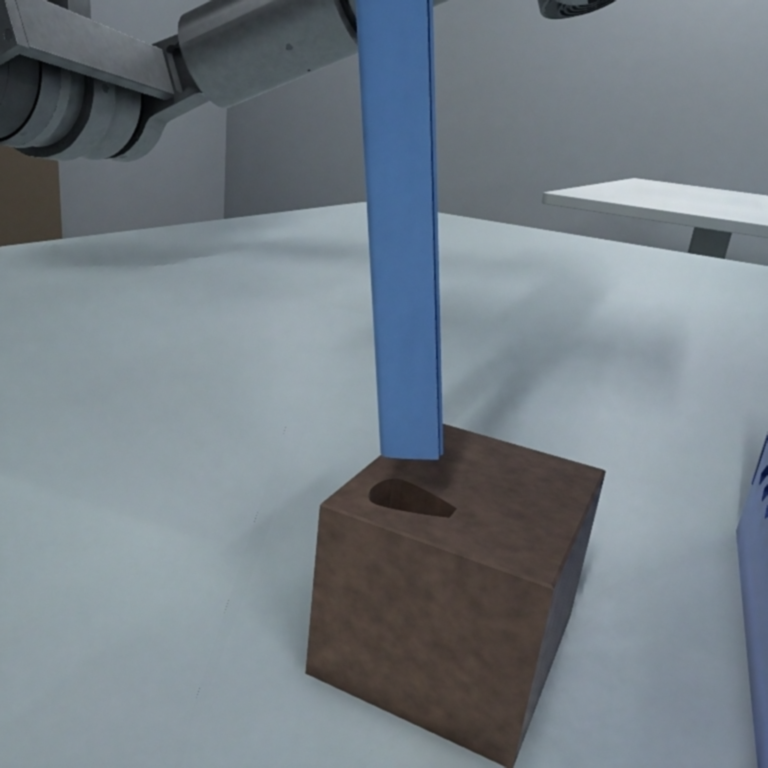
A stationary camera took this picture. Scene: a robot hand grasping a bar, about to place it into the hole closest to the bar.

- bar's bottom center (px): (411, 452)
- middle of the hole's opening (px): (412, 499)
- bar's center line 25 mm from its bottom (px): (406, 332)
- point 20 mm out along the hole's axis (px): (424, 409)
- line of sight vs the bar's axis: 65°
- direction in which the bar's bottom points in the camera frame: [0.05, 0.94, 0.33]
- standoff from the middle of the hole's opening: 9.7 mm
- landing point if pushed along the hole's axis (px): (405, 494)

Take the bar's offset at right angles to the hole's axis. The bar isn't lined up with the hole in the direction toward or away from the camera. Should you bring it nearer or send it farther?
Nearer

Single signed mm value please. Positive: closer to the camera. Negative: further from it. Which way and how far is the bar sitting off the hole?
-1.6
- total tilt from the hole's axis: 9°
